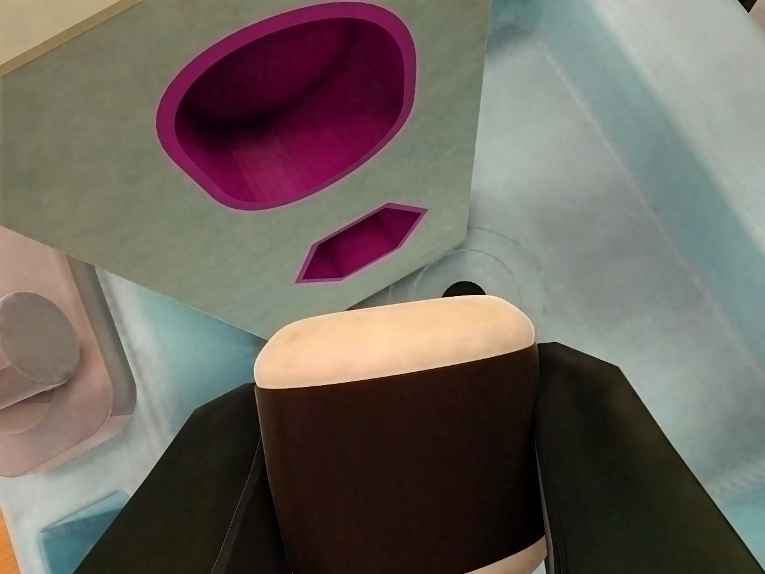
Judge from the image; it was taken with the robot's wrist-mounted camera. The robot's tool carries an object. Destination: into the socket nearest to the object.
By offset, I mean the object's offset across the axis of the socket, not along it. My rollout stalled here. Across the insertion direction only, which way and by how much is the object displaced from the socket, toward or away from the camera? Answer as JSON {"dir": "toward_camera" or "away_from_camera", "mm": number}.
{"dir": "toward_camera", "mm": 11.5}
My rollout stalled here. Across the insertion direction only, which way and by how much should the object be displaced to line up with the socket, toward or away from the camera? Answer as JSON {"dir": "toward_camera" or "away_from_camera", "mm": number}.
{"dir": "away_from_camera", "mm": 11.5}
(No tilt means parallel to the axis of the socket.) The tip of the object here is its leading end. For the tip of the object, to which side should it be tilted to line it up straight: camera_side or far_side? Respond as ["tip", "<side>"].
["tip", "far_side"]
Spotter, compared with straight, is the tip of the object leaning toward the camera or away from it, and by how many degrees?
Toward the camera, 12°
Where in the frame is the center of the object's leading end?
[386, 304]
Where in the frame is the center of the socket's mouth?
[301, 123]
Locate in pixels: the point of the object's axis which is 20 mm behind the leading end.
[408, 457]
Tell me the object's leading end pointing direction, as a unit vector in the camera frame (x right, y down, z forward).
[-0.14, -0.99, 0.04]
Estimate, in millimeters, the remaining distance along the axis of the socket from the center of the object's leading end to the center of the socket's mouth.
37.3 mm
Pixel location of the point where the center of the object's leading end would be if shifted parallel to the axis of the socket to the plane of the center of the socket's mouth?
[266, 90]
